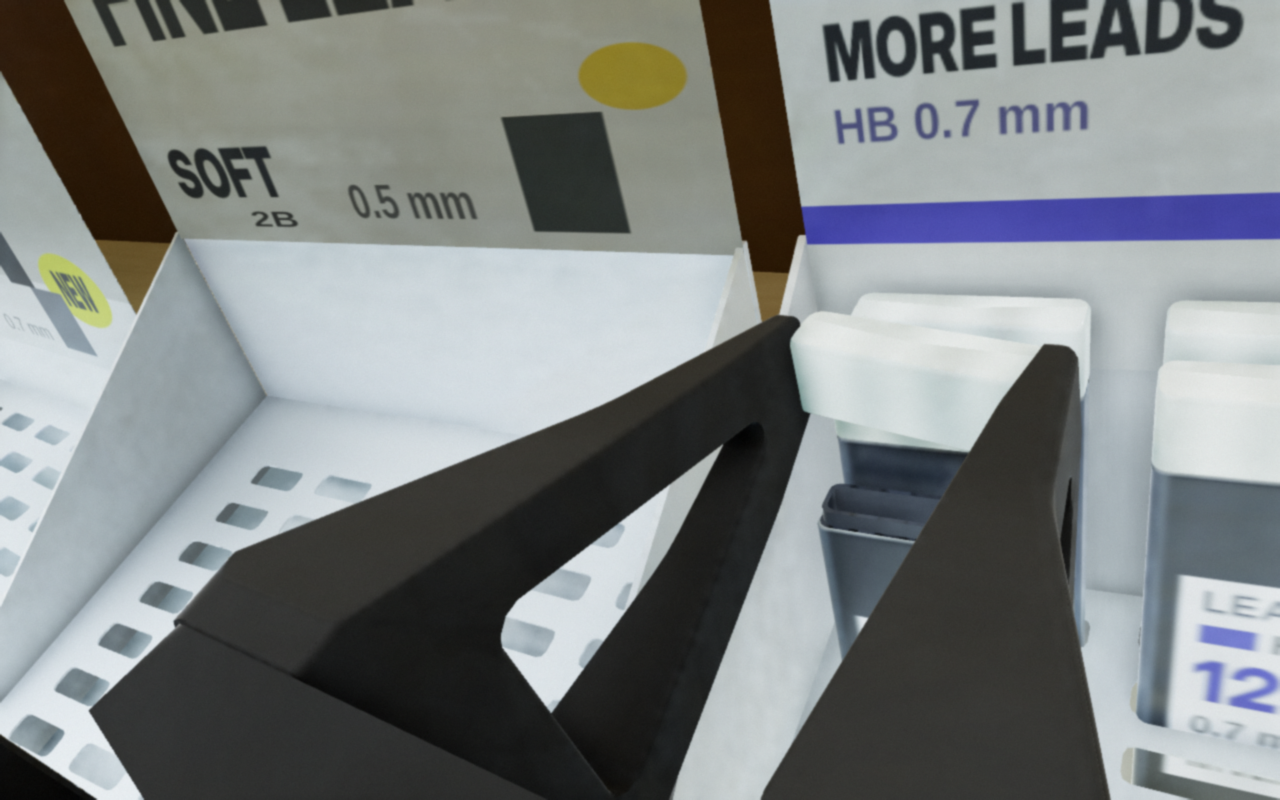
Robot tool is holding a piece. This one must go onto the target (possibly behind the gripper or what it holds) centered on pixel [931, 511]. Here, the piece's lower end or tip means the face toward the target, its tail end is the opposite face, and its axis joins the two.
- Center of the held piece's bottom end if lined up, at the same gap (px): (923, 419)
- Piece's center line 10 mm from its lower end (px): (911, 355)
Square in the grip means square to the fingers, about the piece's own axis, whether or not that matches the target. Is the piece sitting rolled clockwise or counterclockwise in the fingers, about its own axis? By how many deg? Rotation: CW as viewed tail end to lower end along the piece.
6 degrees clockwise
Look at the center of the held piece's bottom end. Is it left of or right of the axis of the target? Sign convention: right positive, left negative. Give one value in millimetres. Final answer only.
-0.6
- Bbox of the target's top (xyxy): [822, 483, 1051, 542]
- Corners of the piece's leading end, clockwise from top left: (826, 378), (1057, 426), (1031, 467), (796, 412)
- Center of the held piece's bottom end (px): (919, 418)
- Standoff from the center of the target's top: 15.9 mm
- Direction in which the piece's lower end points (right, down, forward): [0.25, 0.79, 0.55]
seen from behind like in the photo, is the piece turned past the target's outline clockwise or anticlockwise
clockwise
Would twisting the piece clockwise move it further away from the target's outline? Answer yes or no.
Yes
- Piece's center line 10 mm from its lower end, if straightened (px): (913, 354)
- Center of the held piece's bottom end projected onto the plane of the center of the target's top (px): (927, 510)
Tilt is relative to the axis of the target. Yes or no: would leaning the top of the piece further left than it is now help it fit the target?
no
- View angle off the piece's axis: 52 degrees
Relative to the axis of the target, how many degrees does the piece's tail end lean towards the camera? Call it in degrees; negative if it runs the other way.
+1
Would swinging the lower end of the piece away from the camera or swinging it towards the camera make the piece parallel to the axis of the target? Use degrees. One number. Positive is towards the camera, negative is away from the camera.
+1
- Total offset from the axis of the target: 0.6 mm
